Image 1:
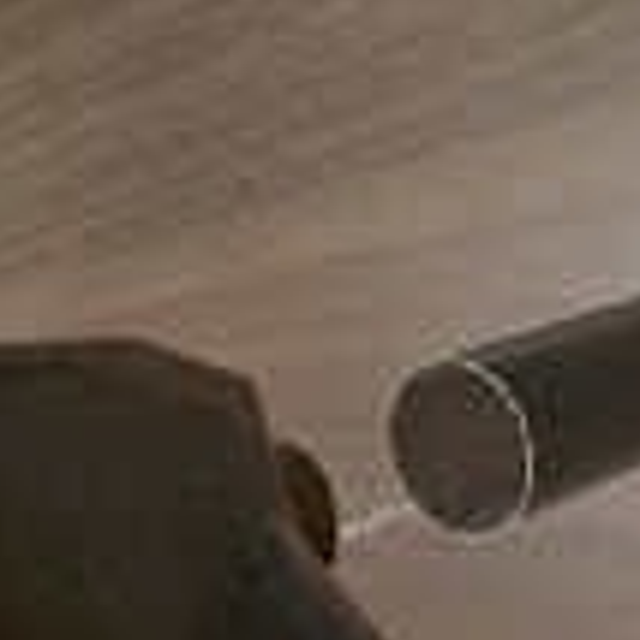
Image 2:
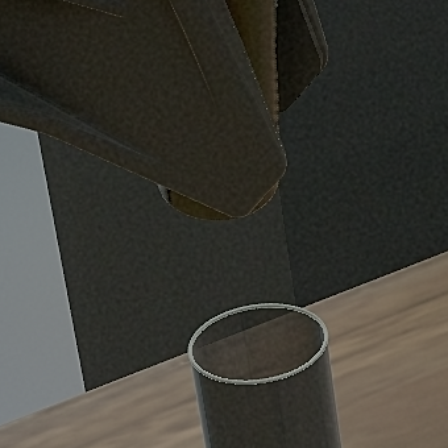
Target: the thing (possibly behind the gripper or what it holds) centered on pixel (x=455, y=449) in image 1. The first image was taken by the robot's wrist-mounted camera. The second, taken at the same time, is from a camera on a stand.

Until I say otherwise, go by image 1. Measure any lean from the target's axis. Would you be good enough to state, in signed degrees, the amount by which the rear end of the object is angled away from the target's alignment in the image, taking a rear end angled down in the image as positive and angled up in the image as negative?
-13.9°
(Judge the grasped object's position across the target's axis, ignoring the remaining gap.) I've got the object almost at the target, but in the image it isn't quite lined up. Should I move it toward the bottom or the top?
top
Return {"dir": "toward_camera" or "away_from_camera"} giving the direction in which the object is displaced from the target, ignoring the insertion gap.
{"dir": "toward_camera"}
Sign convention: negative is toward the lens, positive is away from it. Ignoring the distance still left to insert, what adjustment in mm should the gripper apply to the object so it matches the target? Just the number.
1.6
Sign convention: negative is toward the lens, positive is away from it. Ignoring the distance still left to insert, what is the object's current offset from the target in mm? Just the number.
-1.6
